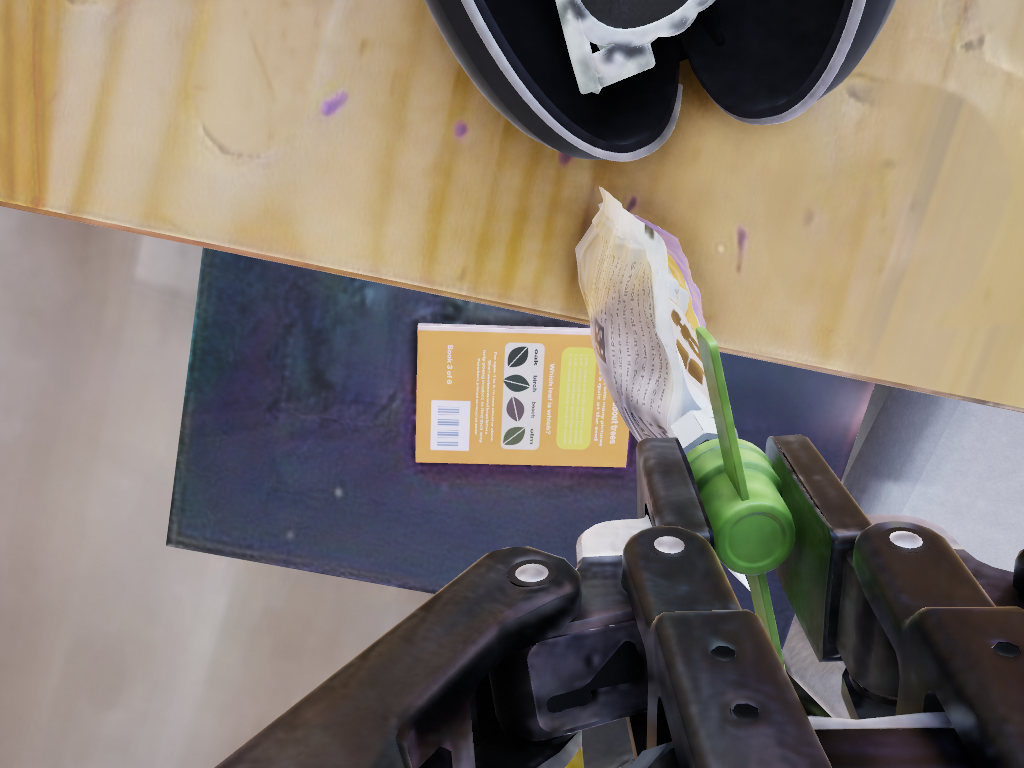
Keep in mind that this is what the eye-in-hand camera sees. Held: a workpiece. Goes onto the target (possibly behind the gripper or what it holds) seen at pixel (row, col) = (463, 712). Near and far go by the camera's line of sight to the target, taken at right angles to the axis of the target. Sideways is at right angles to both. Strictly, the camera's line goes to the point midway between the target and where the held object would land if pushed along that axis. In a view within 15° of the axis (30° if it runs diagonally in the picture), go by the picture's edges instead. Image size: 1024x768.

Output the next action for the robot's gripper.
Swing the workpiece's tail end 3° to the near side, pivoting on its leading end. Then push it straight on.
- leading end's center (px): [721, 484]
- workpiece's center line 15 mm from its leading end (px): [747, 525]
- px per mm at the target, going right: 5.6
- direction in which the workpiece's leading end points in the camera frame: [-0.07, -0.33, 0.94]
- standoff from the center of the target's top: 8.1 mm
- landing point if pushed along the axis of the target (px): [711, 466]
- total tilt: 3°
